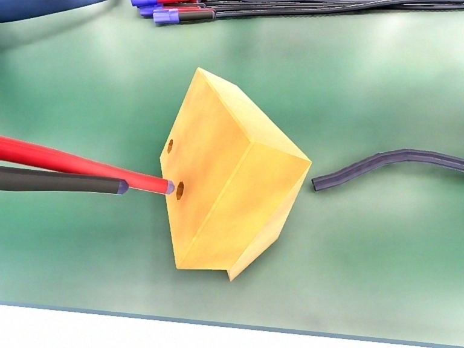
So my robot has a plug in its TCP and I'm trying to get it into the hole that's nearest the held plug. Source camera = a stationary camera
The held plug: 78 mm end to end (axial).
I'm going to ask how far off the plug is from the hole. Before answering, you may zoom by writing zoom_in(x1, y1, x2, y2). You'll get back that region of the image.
zoom_in(90, 110, 220, 240)
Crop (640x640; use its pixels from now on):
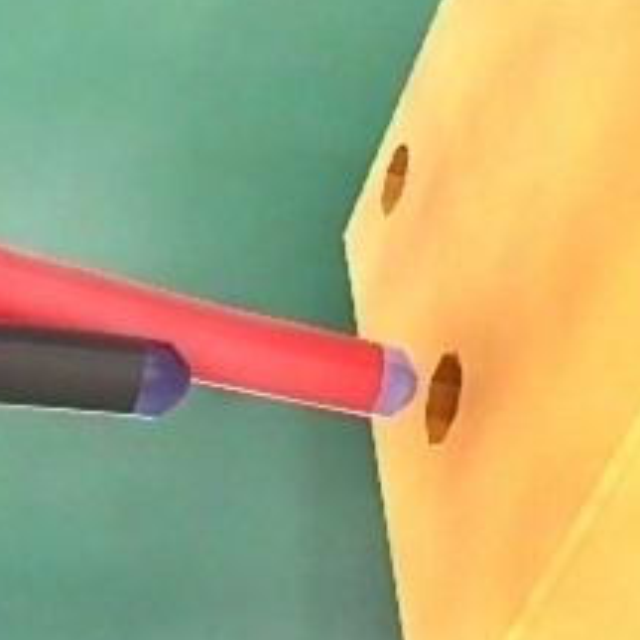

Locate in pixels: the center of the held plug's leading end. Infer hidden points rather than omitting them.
(414, 386)

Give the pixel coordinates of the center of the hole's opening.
(443, 397)

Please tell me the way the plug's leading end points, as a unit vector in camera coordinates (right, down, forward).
[0.84, 0.19, 0.51]

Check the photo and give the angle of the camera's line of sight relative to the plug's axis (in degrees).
72

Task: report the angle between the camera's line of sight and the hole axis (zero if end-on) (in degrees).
70

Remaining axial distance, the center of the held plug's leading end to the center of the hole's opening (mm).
4.0 mm

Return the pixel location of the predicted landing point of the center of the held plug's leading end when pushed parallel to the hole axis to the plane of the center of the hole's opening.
(466, 396)

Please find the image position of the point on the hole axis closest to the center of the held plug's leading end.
(392, 387)

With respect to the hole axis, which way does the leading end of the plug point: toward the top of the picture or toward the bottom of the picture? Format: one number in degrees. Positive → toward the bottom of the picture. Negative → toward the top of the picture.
-1

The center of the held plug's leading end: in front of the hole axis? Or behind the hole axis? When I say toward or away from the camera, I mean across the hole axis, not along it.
in front

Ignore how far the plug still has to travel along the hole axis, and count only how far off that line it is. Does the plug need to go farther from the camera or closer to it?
Farther from the camera, by 4.9 mm.
